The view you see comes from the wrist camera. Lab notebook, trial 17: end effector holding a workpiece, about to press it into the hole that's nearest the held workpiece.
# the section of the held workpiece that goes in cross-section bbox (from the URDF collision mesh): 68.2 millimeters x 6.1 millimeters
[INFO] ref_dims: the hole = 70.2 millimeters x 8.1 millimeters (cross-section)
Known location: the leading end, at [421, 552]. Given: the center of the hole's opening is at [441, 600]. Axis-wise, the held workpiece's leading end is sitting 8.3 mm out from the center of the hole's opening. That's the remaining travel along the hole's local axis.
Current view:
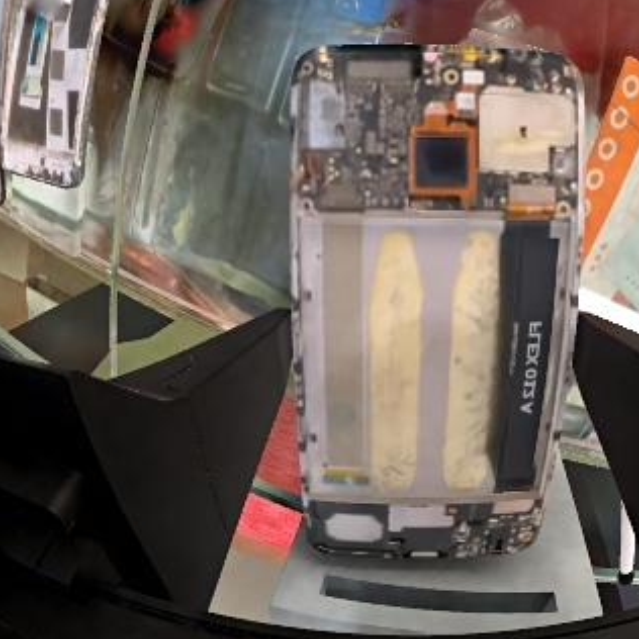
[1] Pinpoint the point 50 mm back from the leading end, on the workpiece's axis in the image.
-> [430, 413]
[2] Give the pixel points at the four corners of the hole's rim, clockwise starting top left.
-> [324, 574], [554, 591], [557, 612], [318, 594]
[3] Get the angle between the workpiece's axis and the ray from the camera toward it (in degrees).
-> 45 degrees
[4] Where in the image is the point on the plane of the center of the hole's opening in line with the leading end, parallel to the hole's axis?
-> [418, 566]
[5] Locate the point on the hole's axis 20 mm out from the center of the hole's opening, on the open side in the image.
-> [452, 564]
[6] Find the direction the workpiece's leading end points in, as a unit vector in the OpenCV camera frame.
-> [-0.01, 1.00, 0.07]
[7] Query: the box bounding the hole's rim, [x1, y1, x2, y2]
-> [318, 574, 557, 612]
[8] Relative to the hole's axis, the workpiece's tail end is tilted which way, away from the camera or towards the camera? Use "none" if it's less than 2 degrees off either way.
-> away
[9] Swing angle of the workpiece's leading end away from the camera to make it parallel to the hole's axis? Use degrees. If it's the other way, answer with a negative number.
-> +7
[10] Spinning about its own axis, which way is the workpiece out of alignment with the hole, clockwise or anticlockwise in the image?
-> It's out anticlockwise.
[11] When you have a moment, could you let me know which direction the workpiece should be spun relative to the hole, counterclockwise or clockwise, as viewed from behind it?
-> Clockwise
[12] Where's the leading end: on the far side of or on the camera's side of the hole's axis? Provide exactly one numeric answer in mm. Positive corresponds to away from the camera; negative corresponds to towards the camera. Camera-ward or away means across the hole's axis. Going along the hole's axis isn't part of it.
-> +11.1
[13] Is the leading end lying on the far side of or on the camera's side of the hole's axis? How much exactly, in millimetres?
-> far side, 11.1 mm
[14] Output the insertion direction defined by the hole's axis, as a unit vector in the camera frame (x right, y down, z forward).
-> [-0.08, 0.97, 0.22]
